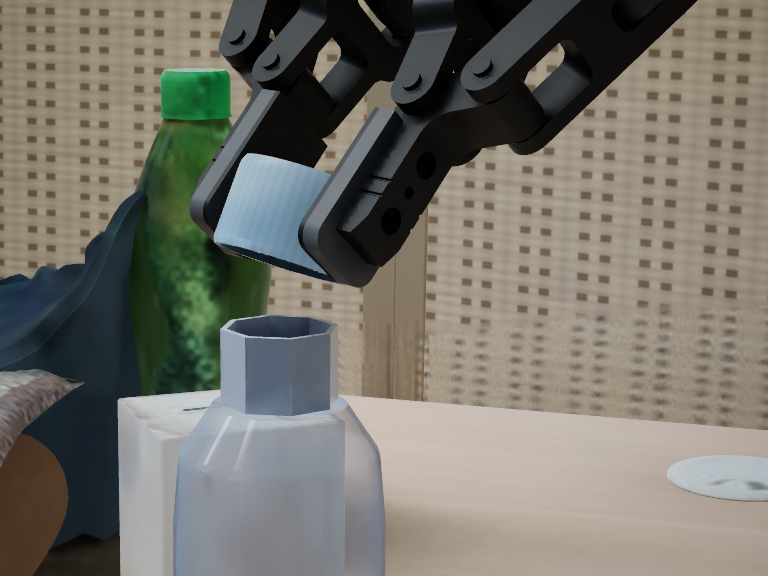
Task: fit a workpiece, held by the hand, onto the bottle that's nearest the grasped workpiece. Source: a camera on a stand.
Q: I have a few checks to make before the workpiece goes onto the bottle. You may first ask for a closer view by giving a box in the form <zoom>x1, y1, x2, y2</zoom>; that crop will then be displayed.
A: <zoom>190, 120, 440, 370</zoom>
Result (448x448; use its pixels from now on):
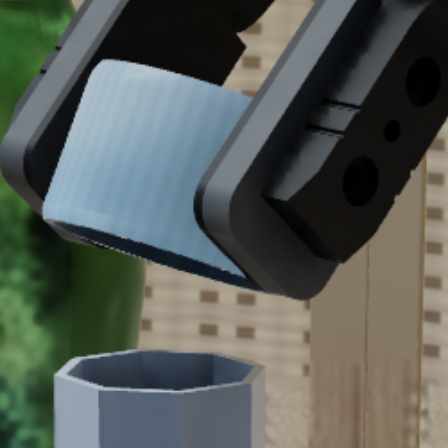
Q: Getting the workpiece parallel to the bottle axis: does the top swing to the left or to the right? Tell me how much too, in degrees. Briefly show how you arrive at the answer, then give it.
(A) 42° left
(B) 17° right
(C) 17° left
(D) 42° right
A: Bottom at (161, 257)
20 mm back along its center line: (207, 114)
If it were straight, that would be at (161, 107)
The difference has a component of 45.8 px to the right
At about 7.58 px/mm, that's 45.8 / 7.58 = 6.0 mm
Its top leans asin(6.0 / 20) = 17° that way, so its bottom points to the left
=> C
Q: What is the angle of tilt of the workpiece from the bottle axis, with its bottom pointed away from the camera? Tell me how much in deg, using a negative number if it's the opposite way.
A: -14
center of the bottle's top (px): (160, 370)
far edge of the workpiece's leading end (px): (152, 262)
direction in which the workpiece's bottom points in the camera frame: [-0.30, 0.95, -0.07]
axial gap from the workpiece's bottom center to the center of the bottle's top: 15.4 mm
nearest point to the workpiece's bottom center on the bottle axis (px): (160, 256)
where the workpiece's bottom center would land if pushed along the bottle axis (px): (161, 370)
